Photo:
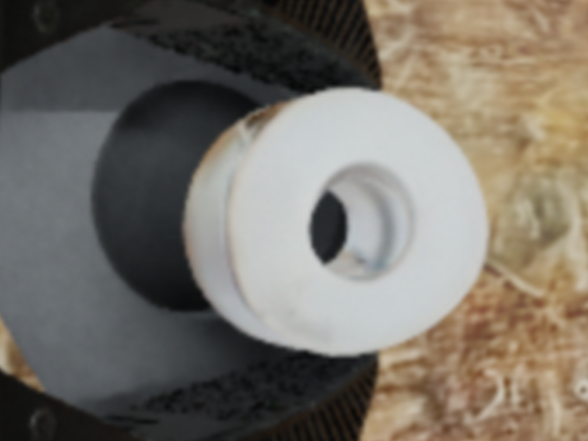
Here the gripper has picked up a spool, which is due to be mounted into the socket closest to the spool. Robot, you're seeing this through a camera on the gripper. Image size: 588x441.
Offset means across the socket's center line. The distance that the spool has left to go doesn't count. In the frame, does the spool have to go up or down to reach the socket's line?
It has to go up in the frame.
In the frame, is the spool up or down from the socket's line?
It's down from the line in the frame.
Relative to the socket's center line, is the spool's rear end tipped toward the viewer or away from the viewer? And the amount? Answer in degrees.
0 degrees
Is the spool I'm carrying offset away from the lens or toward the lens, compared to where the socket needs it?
It's offset away from the lens.
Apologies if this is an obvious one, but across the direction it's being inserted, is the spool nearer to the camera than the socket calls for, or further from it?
further
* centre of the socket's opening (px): (219, 198)
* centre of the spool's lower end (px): (307, 228)
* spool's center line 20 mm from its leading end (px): (342, 228)
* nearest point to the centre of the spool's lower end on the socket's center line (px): (224, 198)
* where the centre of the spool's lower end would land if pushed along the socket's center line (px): (301, 227)
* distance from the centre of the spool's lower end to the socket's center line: 20 mm
